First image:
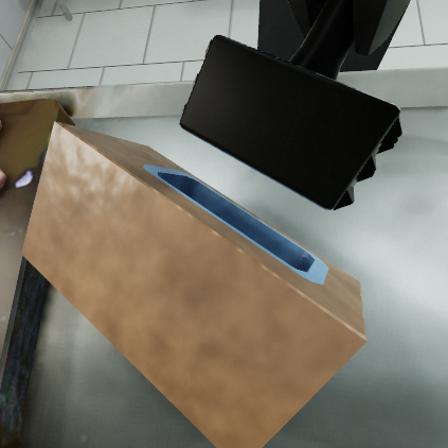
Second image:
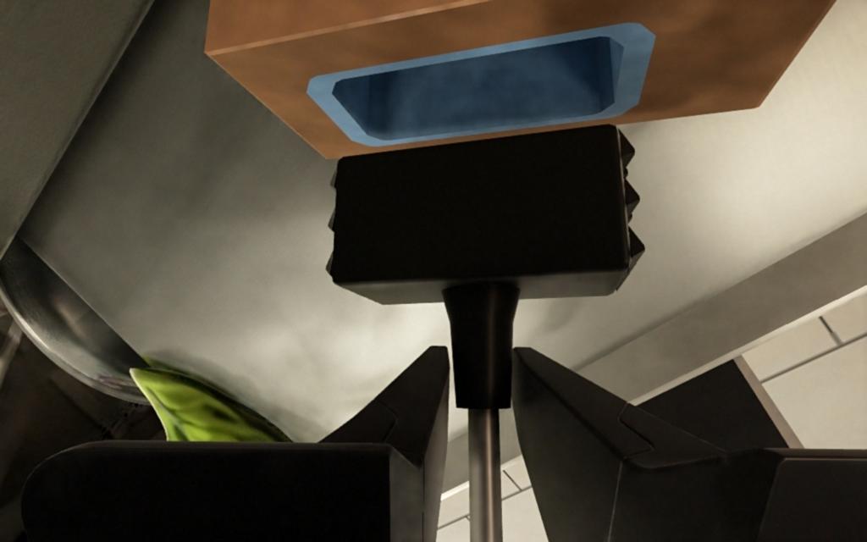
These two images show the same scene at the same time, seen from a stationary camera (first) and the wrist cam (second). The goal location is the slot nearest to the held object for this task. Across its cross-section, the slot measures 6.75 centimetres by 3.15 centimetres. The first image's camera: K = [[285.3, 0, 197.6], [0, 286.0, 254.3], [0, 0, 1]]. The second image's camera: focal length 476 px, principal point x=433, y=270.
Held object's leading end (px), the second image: x=477, y=167

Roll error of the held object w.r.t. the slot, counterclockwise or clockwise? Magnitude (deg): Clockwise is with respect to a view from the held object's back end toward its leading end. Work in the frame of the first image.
Clockwise, 1°
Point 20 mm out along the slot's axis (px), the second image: x=475, y=173
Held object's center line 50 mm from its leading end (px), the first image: x=346, y=9

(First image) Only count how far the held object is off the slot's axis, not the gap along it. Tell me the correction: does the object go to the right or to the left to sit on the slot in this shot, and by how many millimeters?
To the right, 1 millimeter
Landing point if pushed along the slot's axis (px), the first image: x=232, y=214
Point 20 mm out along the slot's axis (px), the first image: x=263, y=168

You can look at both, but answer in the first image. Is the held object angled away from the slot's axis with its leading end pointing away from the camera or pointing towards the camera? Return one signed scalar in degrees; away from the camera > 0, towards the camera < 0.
1

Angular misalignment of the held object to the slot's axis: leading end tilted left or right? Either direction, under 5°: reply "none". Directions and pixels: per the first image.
none
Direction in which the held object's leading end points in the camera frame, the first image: [-0.43, 0.81, 0.40]
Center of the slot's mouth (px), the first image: x=235, y=215
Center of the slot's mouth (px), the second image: x=474, y=98

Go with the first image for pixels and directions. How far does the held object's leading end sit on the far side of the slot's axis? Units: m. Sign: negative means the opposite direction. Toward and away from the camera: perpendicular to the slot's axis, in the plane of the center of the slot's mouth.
-0.001

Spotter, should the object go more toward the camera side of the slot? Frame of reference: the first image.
No
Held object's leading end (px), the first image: x=258, y=169
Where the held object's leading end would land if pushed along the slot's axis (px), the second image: x=477, y=94

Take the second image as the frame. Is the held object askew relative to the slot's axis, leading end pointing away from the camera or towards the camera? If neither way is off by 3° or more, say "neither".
neither

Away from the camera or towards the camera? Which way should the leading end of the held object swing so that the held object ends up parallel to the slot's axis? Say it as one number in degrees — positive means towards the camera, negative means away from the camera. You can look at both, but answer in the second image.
1

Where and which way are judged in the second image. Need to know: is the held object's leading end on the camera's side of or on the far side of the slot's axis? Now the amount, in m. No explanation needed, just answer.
Camera's side, 0.002 m

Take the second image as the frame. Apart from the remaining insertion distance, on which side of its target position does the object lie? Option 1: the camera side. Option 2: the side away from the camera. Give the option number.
1
